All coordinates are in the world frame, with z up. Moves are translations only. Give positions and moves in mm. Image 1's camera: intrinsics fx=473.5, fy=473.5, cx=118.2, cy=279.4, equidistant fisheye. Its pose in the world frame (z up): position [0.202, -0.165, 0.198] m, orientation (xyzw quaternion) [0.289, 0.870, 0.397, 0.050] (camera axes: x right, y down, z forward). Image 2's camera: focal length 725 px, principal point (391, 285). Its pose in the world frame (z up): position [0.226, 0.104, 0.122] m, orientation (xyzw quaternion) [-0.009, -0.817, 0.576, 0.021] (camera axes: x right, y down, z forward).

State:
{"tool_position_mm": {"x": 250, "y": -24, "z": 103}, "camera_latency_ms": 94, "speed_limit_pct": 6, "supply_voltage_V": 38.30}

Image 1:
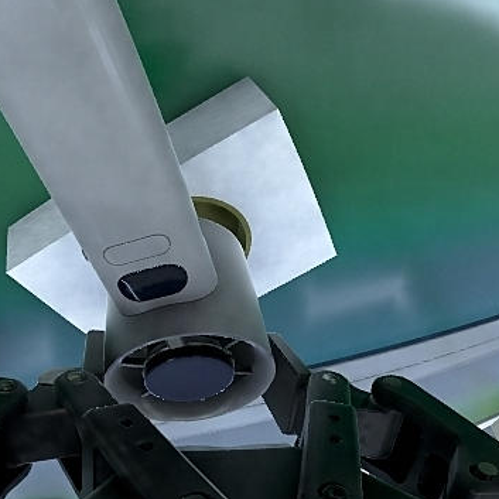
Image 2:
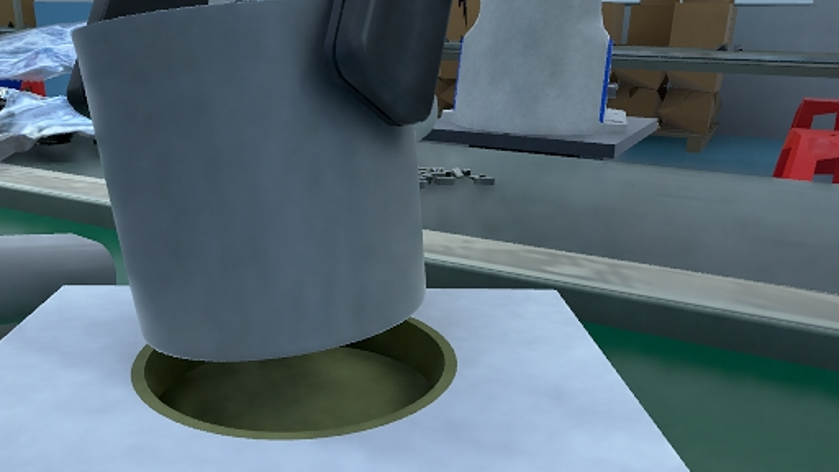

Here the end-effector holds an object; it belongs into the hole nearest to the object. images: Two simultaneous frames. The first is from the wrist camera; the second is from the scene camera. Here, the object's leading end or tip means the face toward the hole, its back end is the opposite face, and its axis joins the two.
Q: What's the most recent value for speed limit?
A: 6%

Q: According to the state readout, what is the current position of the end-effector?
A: {"x": 250, "y": -24, "z": 103}

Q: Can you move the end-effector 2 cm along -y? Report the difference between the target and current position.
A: {"x": 0, "y": -20, "z": 0}
